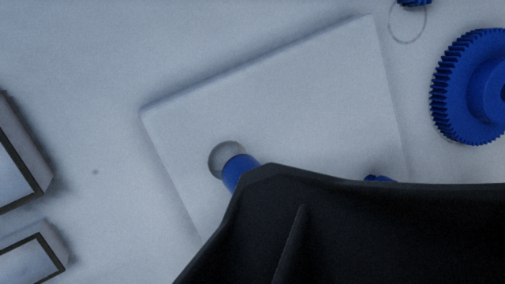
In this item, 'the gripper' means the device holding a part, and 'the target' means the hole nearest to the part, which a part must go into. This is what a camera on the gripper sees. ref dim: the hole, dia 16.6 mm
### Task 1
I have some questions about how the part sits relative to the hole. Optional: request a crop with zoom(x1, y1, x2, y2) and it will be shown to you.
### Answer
zoom(200, 110, 300, 210)
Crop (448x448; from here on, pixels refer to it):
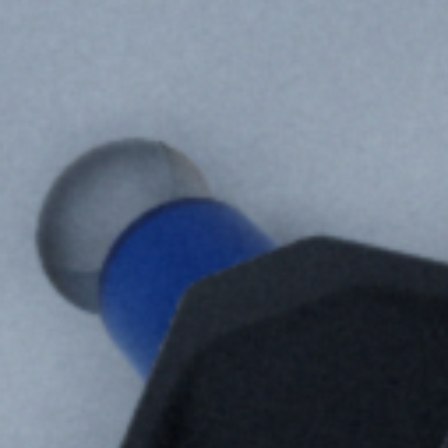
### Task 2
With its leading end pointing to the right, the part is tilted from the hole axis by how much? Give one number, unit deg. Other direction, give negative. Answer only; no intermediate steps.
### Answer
-2
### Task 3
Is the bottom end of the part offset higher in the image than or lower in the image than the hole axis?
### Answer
lower
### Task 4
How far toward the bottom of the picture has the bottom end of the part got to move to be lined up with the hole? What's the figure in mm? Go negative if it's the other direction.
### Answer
-3
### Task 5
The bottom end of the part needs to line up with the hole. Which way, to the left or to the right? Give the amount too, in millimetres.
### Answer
left, 3 mm
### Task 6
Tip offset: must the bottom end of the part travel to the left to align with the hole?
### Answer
yes
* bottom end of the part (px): x=183, y=282
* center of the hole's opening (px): x=129, y=230
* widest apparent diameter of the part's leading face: 184 px
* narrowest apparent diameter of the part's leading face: 159 px
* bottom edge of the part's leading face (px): x=182, y=365
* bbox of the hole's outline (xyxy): [38, 141, 216, 317]
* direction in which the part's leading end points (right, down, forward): [-0.37, -0.28, 0.89]
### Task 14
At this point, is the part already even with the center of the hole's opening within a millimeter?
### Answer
no
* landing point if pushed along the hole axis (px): x=155, y=253
